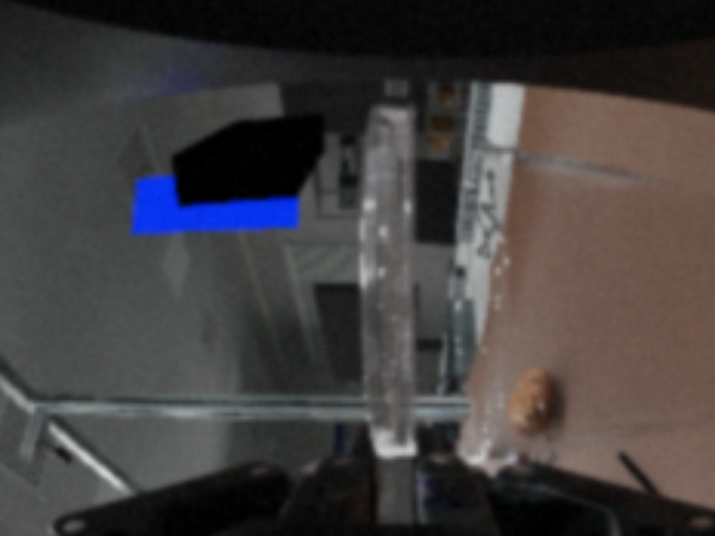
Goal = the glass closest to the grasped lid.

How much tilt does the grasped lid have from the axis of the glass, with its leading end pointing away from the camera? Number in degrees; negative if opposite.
-1
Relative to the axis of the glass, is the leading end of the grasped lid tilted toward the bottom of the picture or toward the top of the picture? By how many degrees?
Up, 1°
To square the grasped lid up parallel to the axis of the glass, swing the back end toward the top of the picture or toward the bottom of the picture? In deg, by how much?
Up, 1°
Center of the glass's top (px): [469, 302]
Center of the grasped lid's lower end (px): [416, 279]
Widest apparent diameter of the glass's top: 323 px
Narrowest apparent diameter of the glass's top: 40 px
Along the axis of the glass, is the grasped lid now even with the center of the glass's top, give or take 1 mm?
No
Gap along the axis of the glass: 16.4 mm
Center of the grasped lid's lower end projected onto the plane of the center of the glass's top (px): [473, 280]
